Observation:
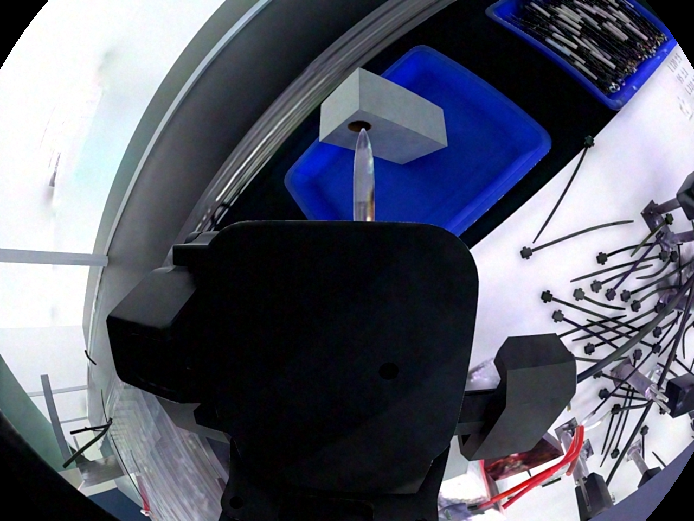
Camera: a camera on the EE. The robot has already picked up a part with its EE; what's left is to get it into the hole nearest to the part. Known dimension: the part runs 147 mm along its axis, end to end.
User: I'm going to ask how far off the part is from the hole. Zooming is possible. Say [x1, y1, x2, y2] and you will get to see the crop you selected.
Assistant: [330, 90, 430, 190]
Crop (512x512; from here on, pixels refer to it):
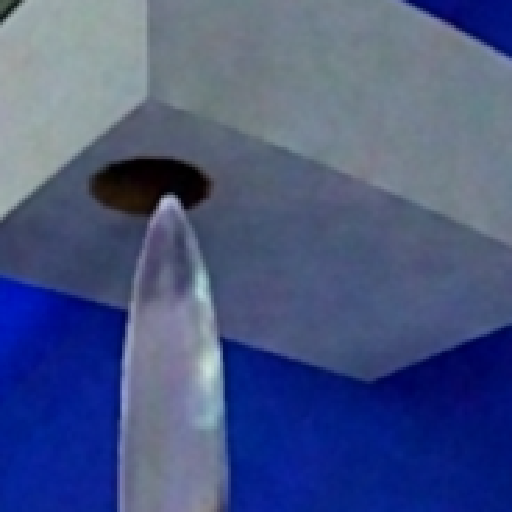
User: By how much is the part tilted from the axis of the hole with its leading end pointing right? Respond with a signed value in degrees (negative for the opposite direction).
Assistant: 0
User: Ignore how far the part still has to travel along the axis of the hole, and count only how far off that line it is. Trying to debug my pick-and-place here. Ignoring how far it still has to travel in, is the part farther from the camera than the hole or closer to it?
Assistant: Closer
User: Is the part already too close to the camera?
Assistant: Yes
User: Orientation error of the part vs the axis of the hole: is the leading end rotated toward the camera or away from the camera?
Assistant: away
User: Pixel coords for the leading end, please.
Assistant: [169, 199]
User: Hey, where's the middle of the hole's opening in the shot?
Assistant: [150, 187]
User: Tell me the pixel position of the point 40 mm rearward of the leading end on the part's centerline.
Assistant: [173, 445]
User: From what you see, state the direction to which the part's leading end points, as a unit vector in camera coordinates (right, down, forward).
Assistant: [0.01, -0.99, 0.12]
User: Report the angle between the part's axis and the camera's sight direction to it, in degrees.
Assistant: 55°
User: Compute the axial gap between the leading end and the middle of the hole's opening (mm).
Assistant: 3.3 mm
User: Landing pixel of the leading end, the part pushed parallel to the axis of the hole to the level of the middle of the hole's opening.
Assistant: [169, 180]
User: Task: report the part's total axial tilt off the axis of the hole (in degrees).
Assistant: 5°
